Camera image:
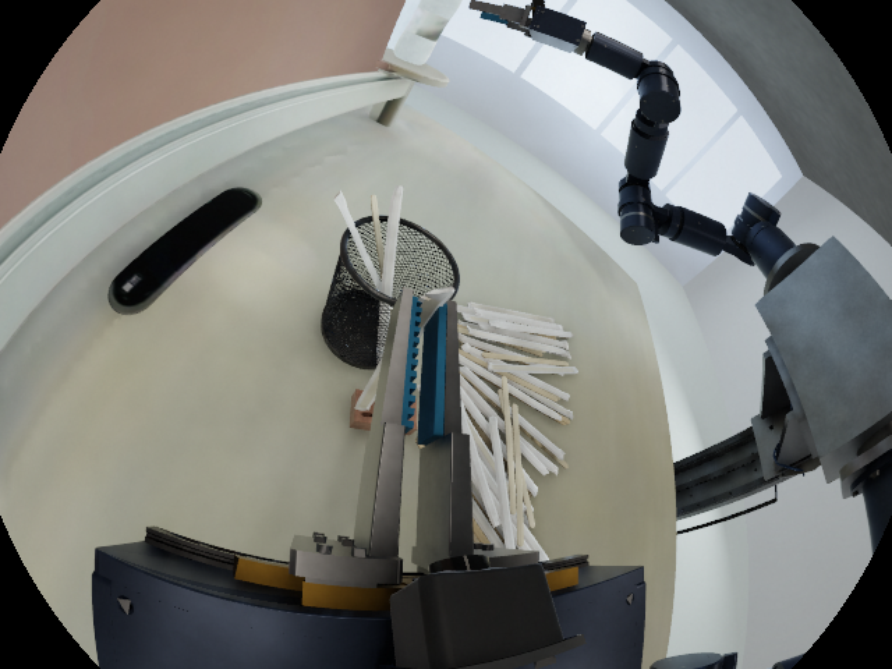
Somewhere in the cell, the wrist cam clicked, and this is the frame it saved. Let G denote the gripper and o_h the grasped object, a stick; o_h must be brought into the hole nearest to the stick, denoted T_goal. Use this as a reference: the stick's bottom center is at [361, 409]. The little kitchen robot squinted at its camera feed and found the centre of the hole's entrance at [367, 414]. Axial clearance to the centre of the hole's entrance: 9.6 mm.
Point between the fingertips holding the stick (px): [422, 309]
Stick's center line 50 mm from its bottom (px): [375, 386]
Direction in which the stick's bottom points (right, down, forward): [-0.39, 0.46, 0.80]
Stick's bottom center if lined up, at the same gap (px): [370, 410]
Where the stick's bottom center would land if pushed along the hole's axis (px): [358, 413]

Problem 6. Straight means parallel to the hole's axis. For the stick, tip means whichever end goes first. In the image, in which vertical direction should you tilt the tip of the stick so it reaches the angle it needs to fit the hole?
Down

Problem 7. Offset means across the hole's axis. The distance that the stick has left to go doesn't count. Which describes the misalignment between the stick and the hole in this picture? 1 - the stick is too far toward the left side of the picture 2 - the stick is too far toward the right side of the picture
1

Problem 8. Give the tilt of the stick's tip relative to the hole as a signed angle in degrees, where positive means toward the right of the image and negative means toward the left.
+4°
